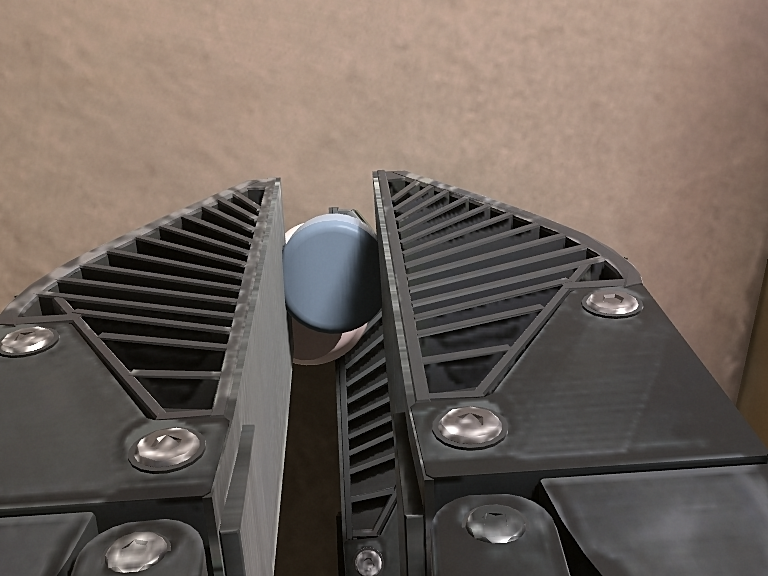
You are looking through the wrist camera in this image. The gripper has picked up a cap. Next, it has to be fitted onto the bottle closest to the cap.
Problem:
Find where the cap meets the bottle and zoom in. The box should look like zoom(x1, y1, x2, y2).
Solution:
zoom(150, 100, 470, 420)
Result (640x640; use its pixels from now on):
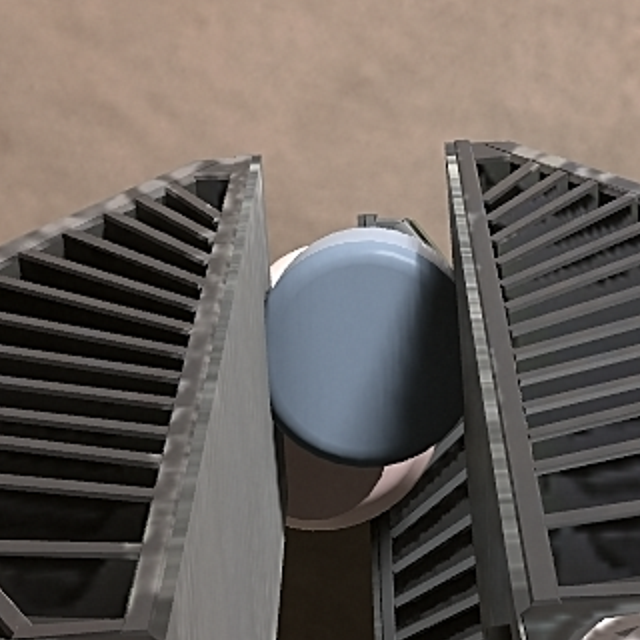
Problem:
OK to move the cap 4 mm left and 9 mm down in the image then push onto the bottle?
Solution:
Yes. It's already straight, so go ahead.
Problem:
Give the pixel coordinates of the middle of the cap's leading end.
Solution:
(369,329)
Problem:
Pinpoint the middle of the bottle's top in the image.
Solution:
(311,445)
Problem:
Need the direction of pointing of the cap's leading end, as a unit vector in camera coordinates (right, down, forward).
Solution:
[-0.04, -0.15, 0.99]
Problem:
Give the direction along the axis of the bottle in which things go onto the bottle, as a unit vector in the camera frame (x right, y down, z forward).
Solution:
[-0.05, -0.15, 0.99]
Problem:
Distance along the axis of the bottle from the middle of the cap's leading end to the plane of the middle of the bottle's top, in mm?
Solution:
Unclear when looking along the axis: about 0 to 6 mm. A side view would settle it.
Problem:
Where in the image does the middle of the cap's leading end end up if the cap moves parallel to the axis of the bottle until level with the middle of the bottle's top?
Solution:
(369,327)
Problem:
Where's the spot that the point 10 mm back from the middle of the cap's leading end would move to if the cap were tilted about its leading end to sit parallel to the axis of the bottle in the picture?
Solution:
(368,347)
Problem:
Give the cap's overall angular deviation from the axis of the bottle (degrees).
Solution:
1
